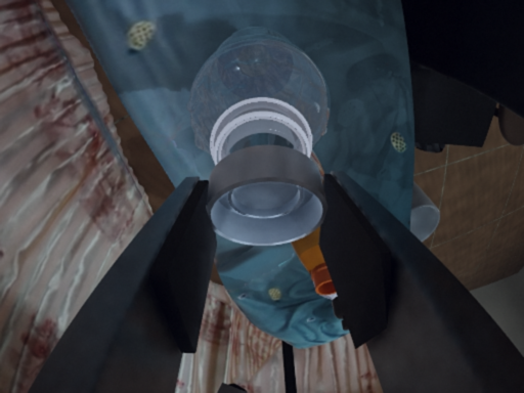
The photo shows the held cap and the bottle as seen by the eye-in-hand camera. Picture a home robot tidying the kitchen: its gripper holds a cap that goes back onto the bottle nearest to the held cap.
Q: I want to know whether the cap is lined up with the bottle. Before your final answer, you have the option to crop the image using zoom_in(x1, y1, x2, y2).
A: zoom_in(160, 70, 340, 250)
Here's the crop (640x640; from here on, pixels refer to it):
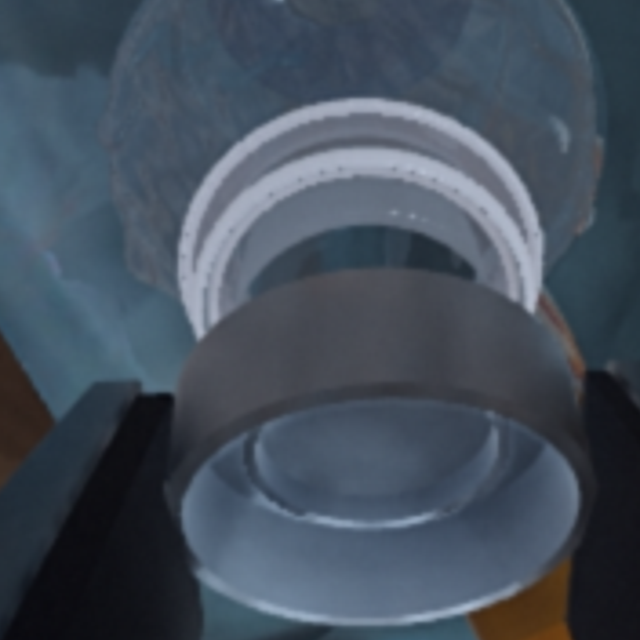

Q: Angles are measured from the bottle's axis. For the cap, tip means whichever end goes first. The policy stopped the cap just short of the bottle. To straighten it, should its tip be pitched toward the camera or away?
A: Its tip should be pitched away from the camera.

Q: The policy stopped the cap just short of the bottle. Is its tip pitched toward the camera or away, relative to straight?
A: Its tip is pitched toward the camera.

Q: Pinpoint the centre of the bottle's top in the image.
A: [366, 348]

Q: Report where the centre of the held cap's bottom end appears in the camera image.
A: [374, 409]

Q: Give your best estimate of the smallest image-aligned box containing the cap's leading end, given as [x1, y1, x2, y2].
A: [176, 257, 570, 518]

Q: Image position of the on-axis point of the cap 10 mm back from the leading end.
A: [380, 506]

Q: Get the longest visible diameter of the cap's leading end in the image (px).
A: 396 px

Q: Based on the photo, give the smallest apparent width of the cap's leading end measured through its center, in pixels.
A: 258 px

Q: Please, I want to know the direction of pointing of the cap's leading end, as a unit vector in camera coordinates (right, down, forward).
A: [-0.04, -0.79, 0.61]

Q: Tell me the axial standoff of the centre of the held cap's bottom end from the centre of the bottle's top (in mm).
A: 10 mm

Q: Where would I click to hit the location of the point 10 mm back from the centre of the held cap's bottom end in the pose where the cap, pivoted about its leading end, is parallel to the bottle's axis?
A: [380, 485]

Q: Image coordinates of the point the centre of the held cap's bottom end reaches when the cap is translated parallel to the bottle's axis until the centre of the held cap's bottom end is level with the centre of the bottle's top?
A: [369, 347]

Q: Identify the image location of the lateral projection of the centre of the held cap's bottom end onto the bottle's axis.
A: [371, 410]
